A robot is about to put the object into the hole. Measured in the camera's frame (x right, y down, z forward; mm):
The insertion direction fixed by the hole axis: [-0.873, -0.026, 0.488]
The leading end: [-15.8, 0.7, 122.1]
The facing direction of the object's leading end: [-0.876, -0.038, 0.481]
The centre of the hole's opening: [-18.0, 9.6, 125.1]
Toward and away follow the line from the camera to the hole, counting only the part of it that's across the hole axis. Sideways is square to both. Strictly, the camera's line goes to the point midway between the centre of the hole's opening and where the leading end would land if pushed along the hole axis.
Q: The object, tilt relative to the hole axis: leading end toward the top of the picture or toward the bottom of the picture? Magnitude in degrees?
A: up, 1°

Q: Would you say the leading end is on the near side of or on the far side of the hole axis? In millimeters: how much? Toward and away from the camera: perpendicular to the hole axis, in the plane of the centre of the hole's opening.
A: near side, 2.2 mm

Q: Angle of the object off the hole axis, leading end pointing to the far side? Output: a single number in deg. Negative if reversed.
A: 0

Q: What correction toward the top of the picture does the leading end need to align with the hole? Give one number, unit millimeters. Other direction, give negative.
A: -8.8
